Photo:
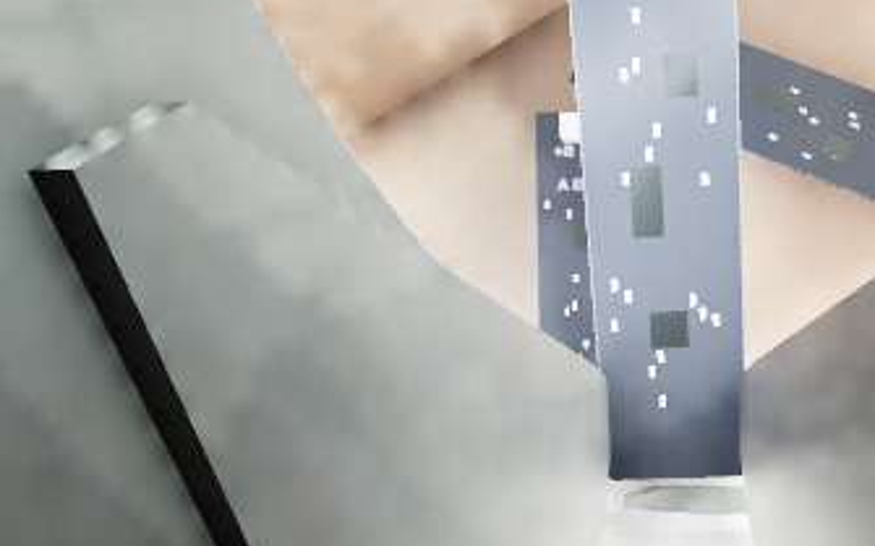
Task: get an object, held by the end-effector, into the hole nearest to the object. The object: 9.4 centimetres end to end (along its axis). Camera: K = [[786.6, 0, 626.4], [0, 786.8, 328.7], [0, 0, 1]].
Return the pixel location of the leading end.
(676, 477)

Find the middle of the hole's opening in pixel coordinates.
(727, 500)

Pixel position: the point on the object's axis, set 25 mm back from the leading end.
(668, 306)

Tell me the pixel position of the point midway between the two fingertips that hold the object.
(668, 404)

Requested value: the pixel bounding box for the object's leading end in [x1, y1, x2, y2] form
[607, 473, 747, 480]

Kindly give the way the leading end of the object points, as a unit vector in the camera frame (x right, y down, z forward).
[0.06, 0.96, 0.29]

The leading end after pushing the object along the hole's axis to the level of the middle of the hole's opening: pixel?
(676, 493)

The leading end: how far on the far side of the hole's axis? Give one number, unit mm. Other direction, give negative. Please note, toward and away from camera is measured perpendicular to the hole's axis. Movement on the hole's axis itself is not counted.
1.0

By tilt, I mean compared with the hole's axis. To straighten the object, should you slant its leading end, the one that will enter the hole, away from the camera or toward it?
away

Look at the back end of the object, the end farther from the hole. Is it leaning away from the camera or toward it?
Away

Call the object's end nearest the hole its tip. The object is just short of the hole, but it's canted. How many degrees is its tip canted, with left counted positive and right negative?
-4°

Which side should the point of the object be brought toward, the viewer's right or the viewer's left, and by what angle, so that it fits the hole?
The viewer's left, 4°
